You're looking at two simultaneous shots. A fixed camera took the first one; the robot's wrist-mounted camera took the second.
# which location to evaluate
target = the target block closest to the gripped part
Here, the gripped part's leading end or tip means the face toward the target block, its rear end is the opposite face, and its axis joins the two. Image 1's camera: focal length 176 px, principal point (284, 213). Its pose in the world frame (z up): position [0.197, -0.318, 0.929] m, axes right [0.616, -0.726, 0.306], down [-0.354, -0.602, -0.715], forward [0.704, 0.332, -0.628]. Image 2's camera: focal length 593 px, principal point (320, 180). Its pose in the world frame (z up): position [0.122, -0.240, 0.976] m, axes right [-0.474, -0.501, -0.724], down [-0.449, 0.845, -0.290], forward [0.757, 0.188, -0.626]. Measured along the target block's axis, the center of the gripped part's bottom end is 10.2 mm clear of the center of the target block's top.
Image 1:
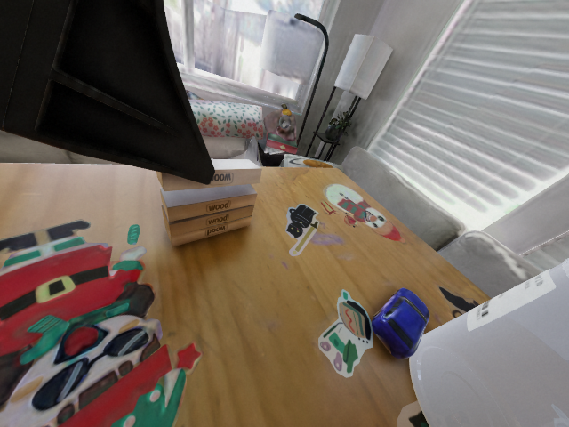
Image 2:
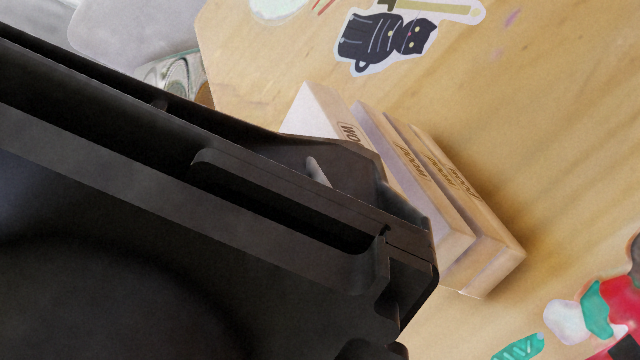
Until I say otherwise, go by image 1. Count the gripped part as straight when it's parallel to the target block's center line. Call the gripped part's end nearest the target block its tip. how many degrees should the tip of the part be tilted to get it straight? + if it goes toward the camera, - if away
-11°

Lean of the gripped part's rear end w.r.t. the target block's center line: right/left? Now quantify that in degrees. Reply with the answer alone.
2° left

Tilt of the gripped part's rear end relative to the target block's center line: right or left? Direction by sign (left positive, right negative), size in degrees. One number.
2

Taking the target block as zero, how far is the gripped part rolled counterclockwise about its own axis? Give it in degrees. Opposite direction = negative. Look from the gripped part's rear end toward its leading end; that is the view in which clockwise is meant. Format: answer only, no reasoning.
0

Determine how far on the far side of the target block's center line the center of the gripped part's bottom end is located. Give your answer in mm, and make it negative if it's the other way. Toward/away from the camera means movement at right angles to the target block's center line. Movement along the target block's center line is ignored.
0

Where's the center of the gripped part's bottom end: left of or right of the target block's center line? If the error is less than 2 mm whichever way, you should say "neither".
neither
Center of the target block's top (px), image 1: (214, 190)
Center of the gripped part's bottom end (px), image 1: (214, 180)
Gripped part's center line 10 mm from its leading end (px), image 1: (214, 169)
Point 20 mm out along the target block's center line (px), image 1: (215, 170)
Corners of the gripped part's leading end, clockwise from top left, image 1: (157, 177), (247, 173), (260, 183), (163, 192)
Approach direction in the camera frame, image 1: [-0.31, 0.72, 0.63]
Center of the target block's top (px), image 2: (376, 179)
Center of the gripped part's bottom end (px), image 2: (356, 172)
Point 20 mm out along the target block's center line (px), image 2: (337, 162)
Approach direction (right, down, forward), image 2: [0.72, 0.29, 0.63]
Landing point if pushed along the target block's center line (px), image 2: (376, 181)
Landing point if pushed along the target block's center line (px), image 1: (213, 190)

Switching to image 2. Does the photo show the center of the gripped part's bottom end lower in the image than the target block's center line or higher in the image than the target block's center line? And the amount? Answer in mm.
1 mm lower
